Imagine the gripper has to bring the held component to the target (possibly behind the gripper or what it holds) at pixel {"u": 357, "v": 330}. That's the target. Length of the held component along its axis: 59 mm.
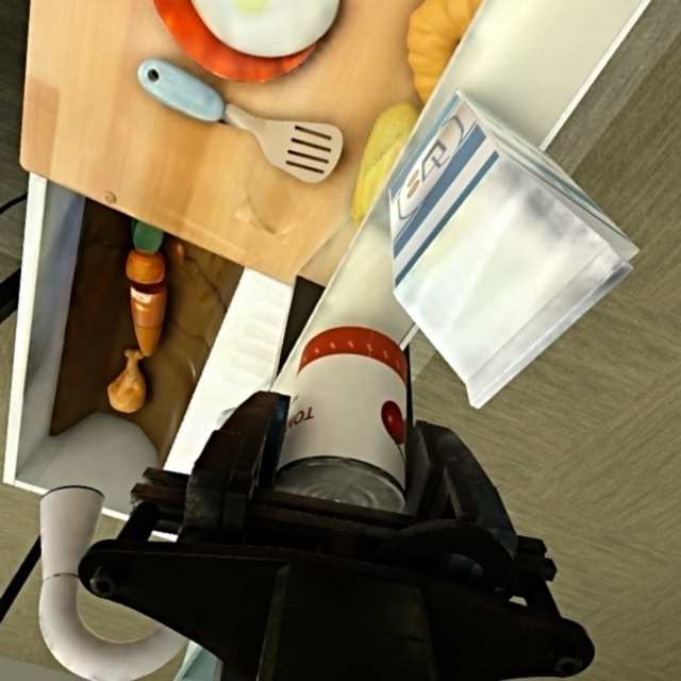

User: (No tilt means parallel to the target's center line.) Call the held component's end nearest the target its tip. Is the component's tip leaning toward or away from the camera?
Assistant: It's leaning toward the camera.

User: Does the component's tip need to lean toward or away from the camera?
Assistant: It needs to lean away from the camera.

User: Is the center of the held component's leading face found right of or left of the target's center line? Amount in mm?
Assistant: 0 mm
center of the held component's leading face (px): [353, 365]
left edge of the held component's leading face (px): [300, 360]
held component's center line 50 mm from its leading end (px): [340, 478]
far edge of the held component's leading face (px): [350, 400]
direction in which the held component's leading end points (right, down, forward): [0.10, -0.68, 0.73]
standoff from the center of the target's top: 24 mm
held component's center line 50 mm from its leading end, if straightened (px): [345, 467]
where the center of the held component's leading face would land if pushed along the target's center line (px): [356, 330]
